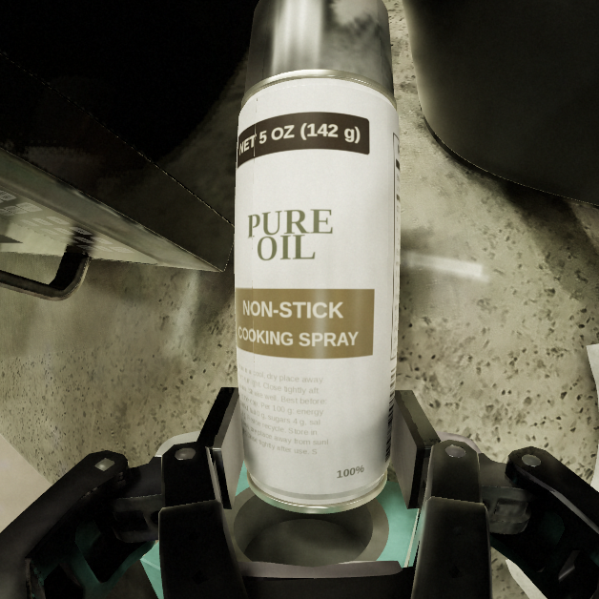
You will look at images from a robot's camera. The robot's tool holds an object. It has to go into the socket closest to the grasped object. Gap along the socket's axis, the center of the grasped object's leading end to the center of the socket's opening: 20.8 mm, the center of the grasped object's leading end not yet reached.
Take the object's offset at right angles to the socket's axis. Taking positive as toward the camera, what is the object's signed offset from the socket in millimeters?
-4.1 mm
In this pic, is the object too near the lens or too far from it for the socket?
Too far
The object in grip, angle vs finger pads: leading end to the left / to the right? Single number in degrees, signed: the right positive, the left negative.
0
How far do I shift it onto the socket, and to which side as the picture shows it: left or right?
5.9 mm to the left
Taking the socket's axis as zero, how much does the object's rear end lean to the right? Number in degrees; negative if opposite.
1
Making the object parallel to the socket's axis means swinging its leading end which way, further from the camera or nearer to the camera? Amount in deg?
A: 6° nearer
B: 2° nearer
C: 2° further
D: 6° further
D
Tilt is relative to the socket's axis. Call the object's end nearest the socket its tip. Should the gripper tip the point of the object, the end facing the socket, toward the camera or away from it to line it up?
Away from it
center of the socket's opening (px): x=302, y=522
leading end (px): x=317, y=473
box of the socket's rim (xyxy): [233, 481, 373, 575]
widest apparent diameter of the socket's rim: 140 px
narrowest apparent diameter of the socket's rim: 94 px
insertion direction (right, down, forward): [0.00, 0.95, 0.32]
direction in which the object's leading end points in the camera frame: [-0.01, 0.97, 0.23]
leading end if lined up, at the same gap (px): x=300, y=480
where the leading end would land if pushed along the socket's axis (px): x=317, y=515
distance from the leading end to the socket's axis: 0.72 cm
